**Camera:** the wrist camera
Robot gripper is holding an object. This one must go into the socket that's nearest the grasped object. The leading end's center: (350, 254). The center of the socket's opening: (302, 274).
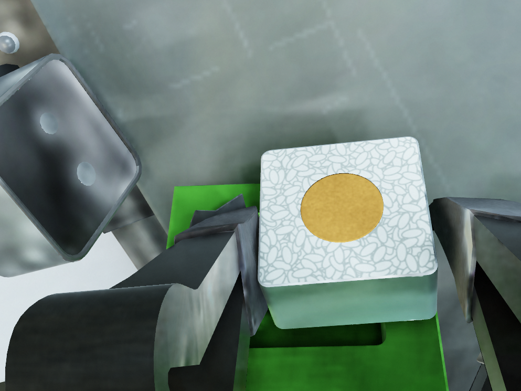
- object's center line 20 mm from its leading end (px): (342, 209)
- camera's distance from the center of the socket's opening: 17.4 cm
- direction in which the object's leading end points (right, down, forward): [0.15, 0.63, 0.76]
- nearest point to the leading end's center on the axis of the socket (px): (301, 265)
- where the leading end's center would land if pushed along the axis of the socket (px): (350, 263)
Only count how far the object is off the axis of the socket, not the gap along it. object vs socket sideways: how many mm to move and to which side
11.8 mm, left
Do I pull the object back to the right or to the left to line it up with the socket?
left
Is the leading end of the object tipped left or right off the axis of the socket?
right
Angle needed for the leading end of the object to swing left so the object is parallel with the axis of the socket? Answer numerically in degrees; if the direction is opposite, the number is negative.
5
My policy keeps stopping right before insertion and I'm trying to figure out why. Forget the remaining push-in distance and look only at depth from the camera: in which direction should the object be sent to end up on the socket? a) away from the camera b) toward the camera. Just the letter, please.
b
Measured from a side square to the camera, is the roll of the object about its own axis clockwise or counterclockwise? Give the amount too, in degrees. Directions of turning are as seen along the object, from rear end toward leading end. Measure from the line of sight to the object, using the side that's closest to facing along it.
clockwise, 5°
